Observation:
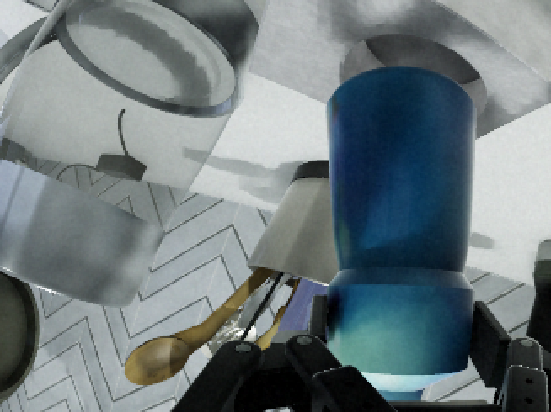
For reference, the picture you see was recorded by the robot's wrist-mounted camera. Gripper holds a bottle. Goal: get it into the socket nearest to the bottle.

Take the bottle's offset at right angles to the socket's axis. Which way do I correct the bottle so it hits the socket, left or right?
right
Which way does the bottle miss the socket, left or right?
left
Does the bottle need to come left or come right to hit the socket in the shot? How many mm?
Right, 3.7 mm
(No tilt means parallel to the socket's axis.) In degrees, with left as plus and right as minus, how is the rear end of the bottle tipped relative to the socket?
-16°
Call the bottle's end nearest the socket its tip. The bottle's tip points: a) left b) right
a
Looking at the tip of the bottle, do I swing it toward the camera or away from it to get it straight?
Away
